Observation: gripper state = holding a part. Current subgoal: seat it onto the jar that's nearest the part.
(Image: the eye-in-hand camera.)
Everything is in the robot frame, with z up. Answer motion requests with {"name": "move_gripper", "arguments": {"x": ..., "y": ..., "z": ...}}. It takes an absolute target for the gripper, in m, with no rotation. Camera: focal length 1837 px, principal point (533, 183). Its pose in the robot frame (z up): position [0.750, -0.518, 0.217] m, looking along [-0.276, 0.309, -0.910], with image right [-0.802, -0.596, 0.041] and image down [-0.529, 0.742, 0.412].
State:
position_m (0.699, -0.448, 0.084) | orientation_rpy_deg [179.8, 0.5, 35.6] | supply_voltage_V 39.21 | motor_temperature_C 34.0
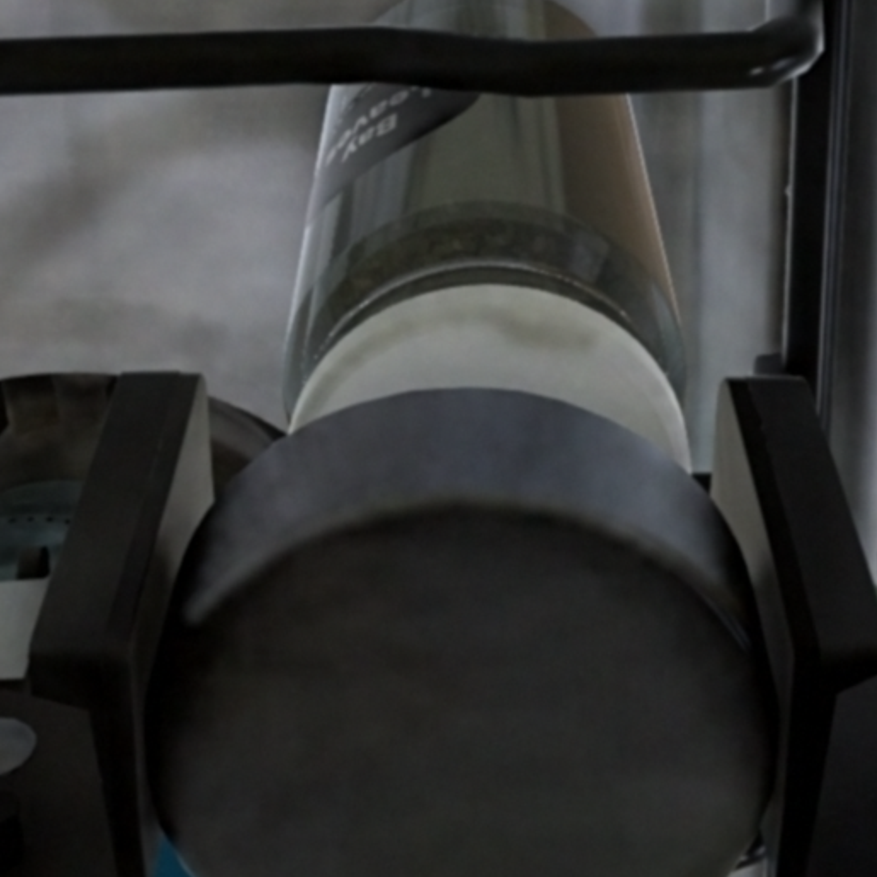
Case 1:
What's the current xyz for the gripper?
(0.699, -0.448, 0.084)
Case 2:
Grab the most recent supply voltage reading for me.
39.21 V
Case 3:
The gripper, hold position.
{"name": "move_gripper", "arguments": {"x": 0.699, "y": -0.448, "z": 0.084}}
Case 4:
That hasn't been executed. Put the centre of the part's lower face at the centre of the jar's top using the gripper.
{"name": "move_gripper", "arguments": {"x": 0.690, "y": -0.440, "z": 0.047}}
